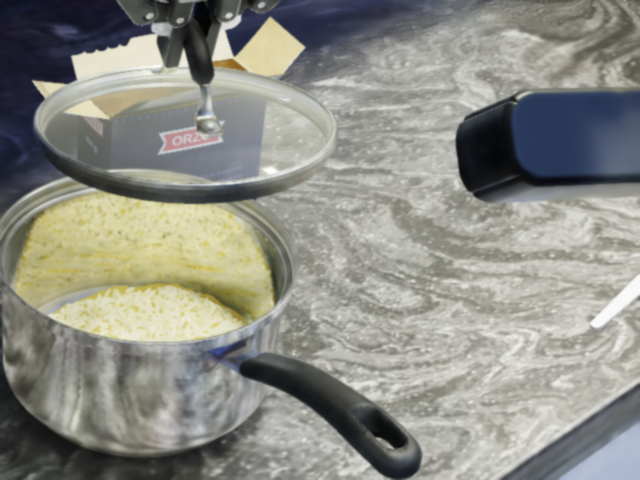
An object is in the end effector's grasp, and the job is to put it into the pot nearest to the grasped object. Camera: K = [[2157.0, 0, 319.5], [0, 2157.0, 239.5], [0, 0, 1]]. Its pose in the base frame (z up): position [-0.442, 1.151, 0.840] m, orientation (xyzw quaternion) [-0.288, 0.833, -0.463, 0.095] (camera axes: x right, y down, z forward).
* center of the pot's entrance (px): (146, 251)
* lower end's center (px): (185, 142)
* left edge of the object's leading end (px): (41, 136)
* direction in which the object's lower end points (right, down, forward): [-0.06, 0.90, 0.44]
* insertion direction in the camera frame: [-0.11, 0.83, 0.55]
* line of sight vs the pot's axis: 55.6 deg
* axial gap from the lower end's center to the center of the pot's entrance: 71.5 mm
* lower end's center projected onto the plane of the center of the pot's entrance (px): (176, 248)

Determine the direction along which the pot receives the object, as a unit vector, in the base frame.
[0.00, 0.00, -1.00]

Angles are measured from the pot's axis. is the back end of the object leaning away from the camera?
yes

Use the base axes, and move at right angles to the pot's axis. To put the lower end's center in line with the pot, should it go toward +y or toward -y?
+y

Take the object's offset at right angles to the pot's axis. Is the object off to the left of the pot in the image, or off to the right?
It's off to the right.

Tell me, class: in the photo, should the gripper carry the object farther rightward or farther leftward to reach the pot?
It should carry it farther leftward.

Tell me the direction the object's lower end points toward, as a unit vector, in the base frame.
[-0.12, 0.08, -0.99]

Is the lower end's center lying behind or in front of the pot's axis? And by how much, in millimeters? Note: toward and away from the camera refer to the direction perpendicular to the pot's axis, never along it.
behind, 4.7 mm

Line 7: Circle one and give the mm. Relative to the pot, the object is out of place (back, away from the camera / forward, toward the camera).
Back, away from the camera, 4.7 mm
